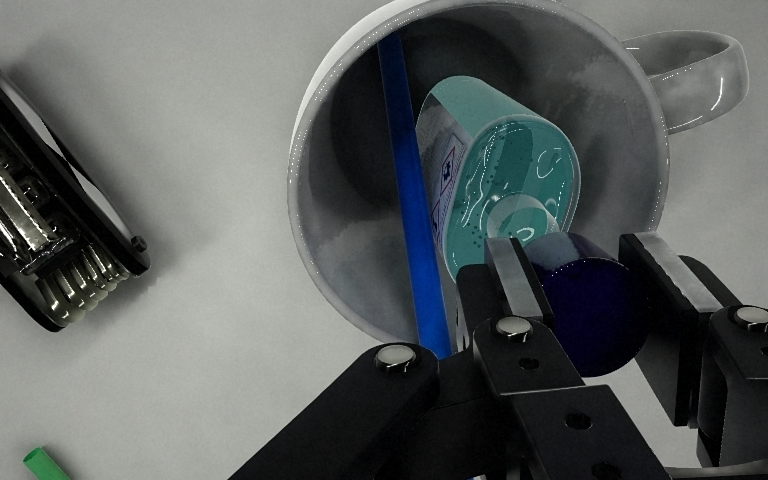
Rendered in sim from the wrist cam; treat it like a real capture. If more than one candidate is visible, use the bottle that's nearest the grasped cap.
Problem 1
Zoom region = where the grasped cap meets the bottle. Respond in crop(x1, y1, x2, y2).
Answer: crop(380, 100, 690, 410)
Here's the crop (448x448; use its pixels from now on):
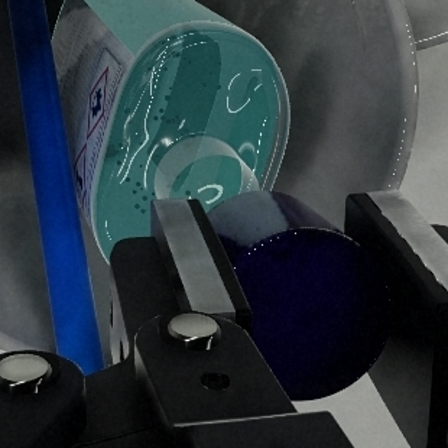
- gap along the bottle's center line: 26 mm
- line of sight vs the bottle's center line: 23°
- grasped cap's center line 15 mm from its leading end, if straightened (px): [290, 305]
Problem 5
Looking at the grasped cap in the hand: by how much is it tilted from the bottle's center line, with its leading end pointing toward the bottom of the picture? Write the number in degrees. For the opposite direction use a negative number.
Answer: 7
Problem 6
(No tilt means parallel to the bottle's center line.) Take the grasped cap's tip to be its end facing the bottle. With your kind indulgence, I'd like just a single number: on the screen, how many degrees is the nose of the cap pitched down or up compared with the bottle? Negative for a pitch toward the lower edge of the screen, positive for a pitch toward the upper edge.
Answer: -7°
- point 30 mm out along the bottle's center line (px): [246, 244]
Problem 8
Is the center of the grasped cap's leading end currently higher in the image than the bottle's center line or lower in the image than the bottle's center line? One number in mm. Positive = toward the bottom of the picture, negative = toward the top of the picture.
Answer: 5
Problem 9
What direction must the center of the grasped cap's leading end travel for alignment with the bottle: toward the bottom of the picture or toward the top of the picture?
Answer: up
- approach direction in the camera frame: [-0.08, -0.33, 0.94]
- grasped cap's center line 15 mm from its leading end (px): [282, 292]
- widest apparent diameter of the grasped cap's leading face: 152 px
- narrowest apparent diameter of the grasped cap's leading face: 143 px
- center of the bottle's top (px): [196, 180]
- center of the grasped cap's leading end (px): [258, 263]
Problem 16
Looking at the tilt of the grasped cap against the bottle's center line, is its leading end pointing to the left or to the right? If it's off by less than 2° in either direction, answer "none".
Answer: right
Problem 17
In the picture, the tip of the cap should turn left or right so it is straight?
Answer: left
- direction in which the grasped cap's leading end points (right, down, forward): [0.00, -0.21, 0.98]
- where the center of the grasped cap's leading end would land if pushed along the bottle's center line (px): [213, 205]
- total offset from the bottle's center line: 6 mm
